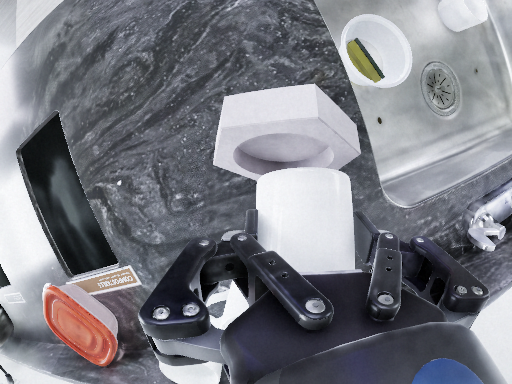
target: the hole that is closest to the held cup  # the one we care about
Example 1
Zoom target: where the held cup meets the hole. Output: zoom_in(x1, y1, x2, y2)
zoom_in(170, 70, 420, 320)
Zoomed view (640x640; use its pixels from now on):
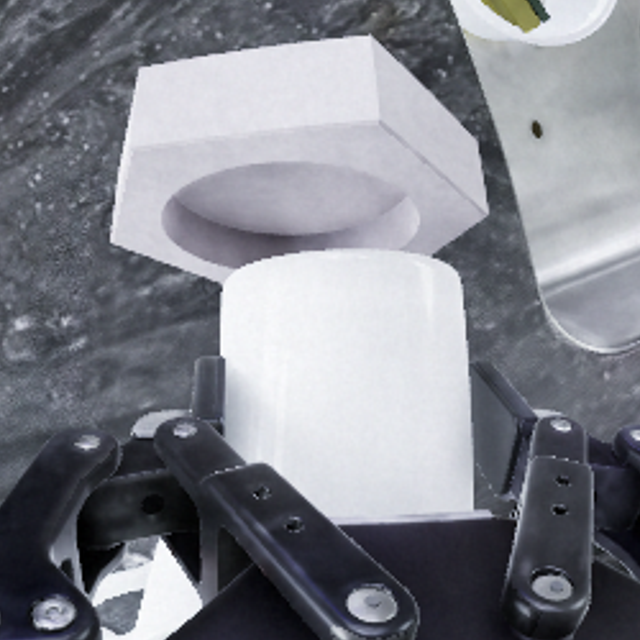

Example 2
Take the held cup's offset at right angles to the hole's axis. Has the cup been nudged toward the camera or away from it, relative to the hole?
Away from it

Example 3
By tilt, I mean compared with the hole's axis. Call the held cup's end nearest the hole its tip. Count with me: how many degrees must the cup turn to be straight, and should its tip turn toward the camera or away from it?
6 degrees, away from the camera.

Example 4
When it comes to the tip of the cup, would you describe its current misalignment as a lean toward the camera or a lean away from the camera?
Toward

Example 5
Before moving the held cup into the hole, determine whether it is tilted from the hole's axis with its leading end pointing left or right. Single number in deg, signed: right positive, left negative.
-1

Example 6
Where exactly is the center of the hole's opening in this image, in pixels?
(290, 228)

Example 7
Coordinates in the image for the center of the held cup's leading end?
(341, 280)

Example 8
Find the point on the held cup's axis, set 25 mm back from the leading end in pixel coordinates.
(343, 370)

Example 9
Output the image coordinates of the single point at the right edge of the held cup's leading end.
(455, 278)

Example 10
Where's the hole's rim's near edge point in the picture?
(282, 161)

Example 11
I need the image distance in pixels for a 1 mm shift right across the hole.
3.7

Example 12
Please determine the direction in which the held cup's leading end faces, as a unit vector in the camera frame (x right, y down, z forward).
[0.01, -0.98, 0.19]

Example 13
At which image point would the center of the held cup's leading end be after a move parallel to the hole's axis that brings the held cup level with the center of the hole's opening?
(340, 245)

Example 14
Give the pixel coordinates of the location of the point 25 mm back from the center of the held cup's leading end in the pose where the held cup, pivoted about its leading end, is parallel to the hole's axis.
(342, 368)
